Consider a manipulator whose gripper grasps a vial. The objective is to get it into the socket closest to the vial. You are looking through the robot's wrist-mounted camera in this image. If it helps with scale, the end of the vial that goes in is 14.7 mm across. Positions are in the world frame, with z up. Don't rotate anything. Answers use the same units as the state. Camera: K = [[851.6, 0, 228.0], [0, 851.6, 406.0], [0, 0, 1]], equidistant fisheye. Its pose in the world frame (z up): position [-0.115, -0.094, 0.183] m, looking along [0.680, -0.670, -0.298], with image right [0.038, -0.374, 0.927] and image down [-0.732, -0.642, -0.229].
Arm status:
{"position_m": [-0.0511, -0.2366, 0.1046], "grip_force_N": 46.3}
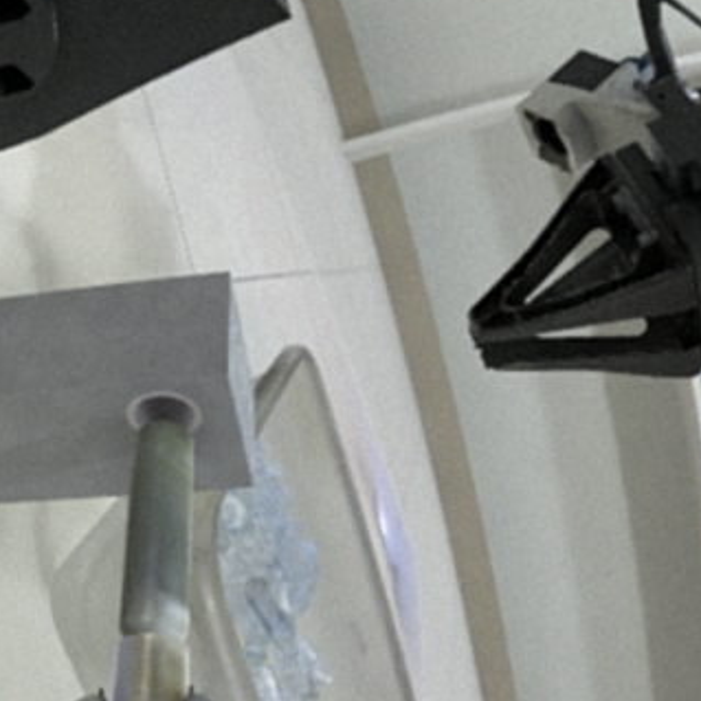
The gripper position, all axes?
[-0.0511, -0.2366, 0.1046]
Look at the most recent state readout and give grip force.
46.3 N
